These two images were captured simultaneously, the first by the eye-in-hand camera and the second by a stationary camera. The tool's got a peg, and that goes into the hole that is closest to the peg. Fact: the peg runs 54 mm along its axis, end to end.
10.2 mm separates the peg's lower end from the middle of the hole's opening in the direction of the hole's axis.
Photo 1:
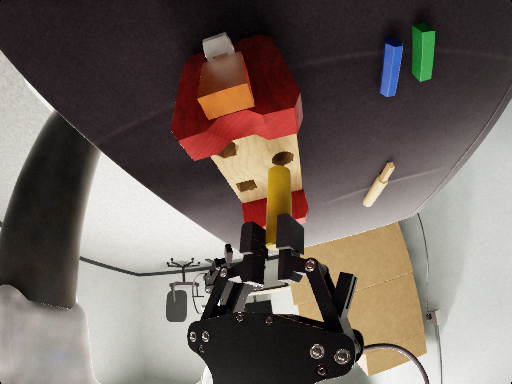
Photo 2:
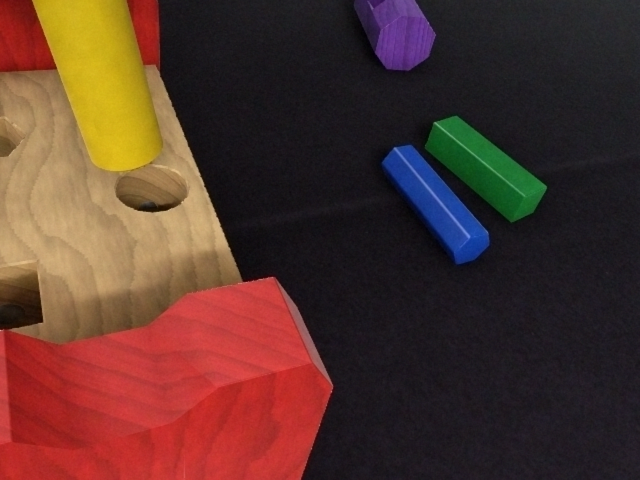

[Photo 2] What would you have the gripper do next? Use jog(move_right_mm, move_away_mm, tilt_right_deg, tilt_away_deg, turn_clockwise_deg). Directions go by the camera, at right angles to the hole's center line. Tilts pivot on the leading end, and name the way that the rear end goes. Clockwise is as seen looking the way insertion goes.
jog(4.8, -0.1, 11, -3, 0)
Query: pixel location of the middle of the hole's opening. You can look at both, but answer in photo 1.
(282, 158)
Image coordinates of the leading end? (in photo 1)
(279, 171)
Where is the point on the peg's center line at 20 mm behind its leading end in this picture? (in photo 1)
(279, 196)
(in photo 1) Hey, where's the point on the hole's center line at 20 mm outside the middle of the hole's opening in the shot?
(289, 182)
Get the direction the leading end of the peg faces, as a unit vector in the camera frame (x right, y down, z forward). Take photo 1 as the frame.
[0.05, -0.86, 0.52]
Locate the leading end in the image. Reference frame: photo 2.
(128, 152)
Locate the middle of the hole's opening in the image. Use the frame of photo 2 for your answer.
(152, 187)
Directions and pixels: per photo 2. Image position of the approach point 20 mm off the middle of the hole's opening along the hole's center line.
(149, 115)
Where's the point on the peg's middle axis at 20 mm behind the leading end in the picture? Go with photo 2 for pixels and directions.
(102, 69)
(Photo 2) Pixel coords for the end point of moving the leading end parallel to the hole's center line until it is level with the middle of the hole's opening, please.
(130, 187)
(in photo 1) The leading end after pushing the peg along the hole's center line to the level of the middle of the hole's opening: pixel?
(276, 159)
